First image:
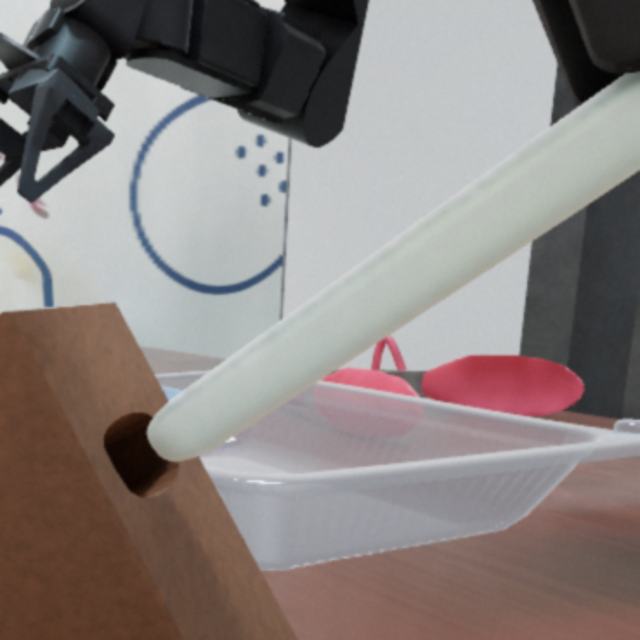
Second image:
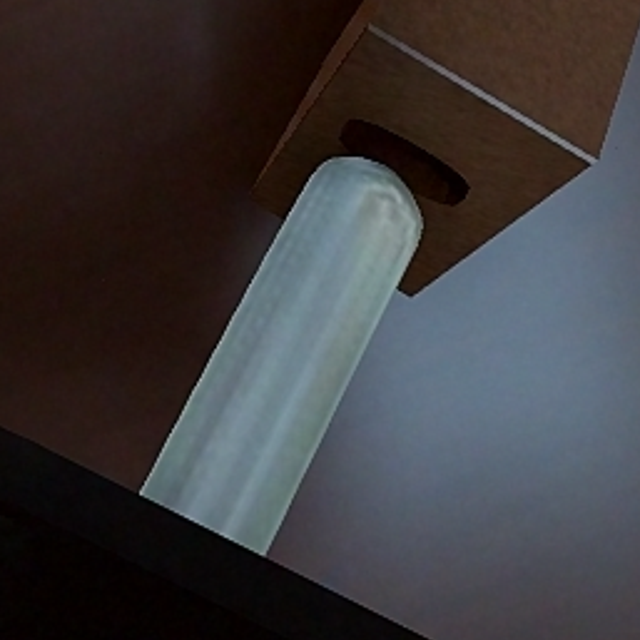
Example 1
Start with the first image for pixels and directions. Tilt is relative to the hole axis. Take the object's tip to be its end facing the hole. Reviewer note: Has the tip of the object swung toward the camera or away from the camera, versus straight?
The tip has swung 3.0° away from the camera.
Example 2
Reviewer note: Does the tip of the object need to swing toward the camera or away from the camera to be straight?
The tip needs to swing 3.0° toward the camera.
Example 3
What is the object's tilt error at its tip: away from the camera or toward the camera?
The tip is off by 3.0° away from the camera.
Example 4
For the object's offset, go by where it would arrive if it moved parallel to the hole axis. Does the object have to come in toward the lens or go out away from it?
out
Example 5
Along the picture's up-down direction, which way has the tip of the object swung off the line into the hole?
Downward
